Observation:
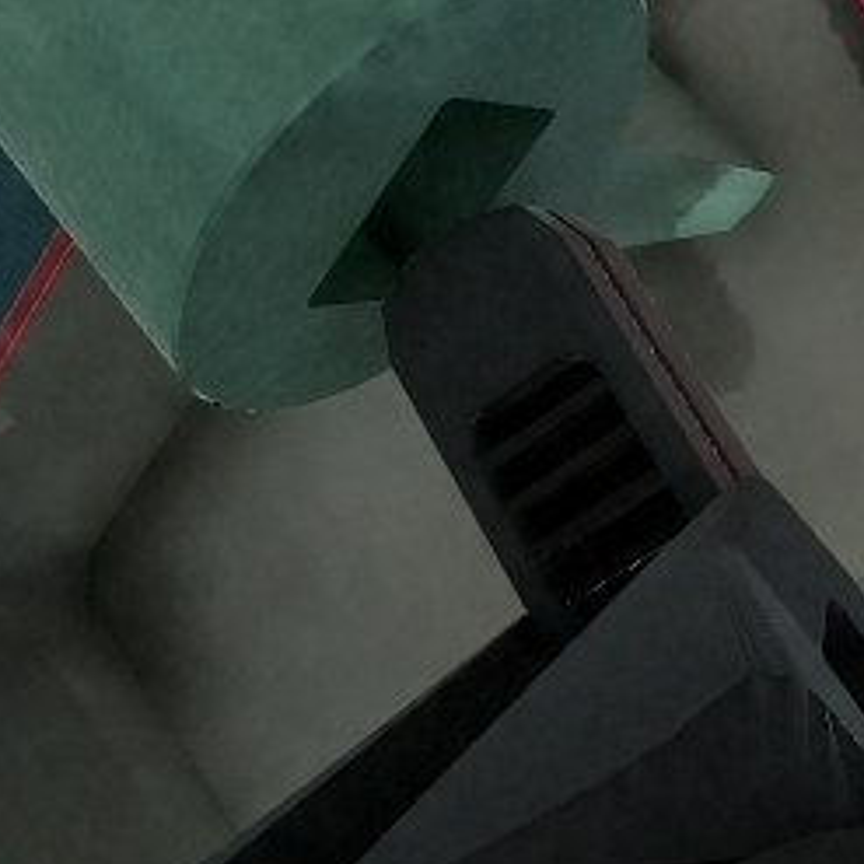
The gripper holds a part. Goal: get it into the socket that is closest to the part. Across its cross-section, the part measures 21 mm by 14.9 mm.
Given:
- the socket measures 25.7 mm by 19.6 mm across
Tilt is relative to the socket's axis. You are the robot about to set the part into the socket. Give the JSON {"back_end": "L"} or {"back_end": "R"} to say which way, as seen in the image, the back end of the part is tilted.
{"back_end": "L"}

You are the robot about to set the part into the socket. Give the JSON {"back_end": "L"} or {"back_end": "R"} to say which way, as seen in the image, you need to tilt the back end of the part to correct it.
{"back_end": "R"}

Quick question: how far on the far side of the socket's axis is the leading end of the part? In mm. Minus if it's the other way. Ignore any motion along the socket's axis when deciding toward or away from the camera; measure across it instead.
0.3

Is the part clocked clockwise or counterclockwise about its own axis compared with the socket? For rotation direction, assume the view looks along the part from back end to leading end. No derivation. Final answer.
Clockwise

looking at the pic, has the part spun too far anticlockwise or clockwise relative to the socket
clockwise

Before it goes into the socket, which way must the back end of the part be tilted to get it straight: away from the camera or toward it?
The back end must be tilted 5° toward the camera.

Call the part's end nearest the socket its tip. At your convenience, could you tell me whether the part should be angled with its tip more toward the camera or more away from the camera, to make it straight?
Away
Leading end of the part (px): (470,242)
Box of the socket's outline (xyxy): [302, 96, 559, 308]
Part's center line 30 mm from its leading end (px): (630,514)
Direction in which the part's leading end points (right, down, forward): [-0.50, -0.83, 0.27]
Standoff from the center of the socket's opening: 5.2 mm
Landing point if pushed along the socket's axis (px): (436,206)
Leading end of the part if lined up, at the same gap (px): (468,242)
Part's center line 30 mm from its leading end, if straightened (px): (683,469)
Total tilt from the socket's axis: 13°
